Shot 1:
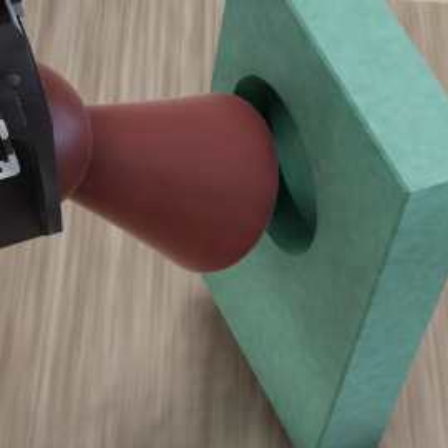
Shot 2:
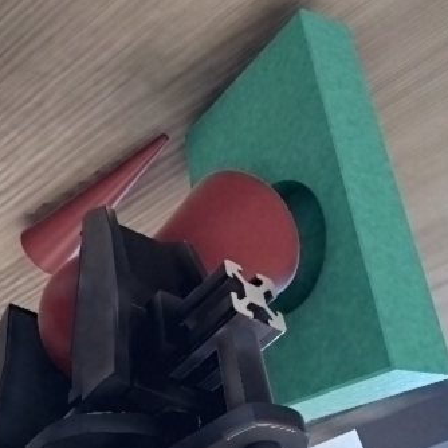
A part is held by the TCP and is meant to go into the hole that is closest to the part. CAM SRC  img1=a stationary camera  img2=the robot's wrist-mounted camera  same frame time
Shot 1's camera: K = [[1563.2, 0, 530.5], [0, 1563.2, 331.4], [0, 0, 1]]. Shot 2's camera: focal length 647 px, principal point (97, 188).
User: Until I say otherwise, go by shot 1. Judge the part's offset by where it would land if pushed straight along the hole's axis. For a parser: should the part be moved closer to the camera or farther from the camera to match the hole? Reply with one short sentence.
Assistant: It should be moved closer to the camera.
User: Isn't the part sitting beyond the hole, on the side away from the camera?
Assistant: Yes
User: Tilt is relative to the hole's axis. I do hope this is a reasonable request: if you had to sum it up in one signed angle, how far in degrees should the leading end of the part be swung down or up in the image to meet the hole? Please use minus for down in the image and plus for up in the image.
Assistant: +19°
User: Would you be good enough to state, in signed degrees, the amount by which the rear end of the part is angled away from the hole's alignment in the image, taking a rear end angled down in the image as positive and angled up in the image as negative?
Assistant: -19°
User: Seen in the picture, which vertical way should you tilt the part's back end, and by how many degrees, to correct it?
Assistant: Down, 19°
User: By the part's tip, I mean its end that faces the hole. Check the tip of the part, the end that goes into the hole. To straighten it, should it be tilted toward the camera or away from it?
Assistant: Toward the camera
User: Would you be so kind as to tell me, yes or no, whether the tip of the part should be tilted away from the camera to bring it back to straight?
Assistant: No
